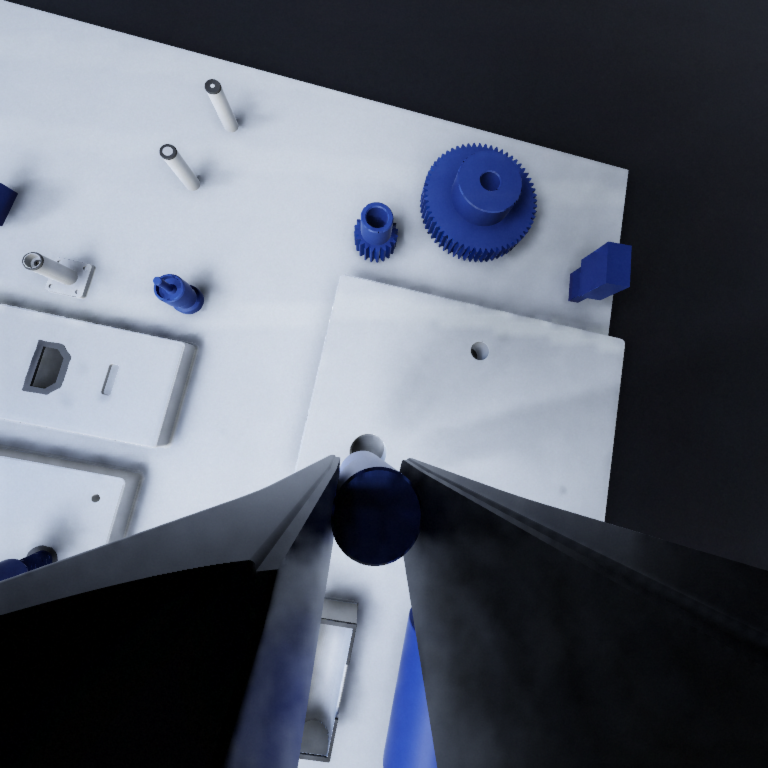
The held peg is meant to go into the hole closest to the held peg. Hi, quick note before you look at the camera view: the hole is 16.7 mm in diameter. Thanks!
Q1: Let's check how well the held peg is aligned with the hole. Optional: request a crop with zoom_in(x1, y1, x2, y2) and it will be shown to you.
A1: zoom_in(270, 400, 460, 590)
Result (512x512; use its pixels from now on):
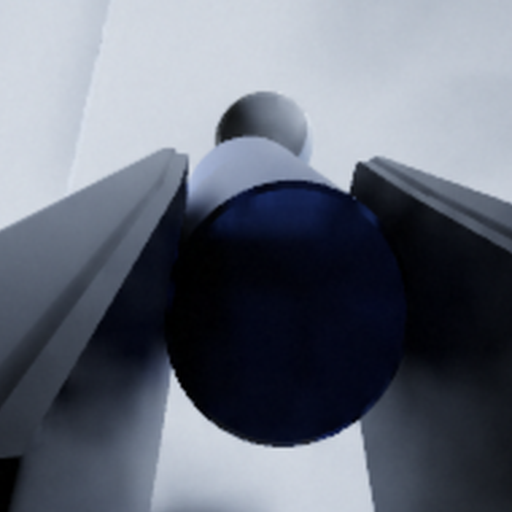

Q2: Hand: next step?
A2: Swing the held peg's back end 3.4° to the left and 5.3° toward the bottom of the picture, pivoting on its leading end. Move the held peg 2.7 mm to the right and 2.5 mm toward the top of the picture. Then push it straight in.

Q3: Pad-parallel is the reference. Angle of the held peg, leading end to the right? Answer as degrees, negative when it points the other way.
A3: -0.5

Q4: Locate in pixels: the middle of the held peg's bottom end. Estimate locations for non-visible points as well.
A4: [248, 200]

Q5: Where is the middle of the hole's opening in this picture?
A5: [264, 141]

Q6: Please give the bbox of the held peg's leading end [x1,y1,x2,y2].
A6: [185, 136, 309, 266]

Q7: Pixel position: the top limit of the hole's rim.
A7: [264, 91]

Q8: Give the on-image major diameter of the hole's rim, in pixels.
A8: 100

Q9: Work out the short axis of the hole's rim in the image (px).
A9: 97

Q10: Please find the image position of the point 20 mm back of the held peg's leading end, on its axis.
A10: [259, 228]

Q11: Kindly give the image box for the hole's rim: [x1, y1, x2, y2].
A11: [215, 91, 313, 191]

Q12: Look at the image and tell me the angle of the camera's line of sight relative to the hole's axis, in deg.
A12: 9.1

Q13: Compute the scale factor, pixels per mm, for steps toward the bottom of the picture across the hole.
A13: 5.9

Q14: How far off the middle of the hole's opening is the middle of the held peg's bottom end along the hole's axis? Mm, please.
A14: Hard to tell from nearly end-on: about 28 to 42 mm. A look from the side would settle it.

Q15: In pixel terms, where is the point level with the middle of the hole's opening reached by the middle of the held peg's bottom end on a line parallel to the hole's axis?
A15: [248, 156]
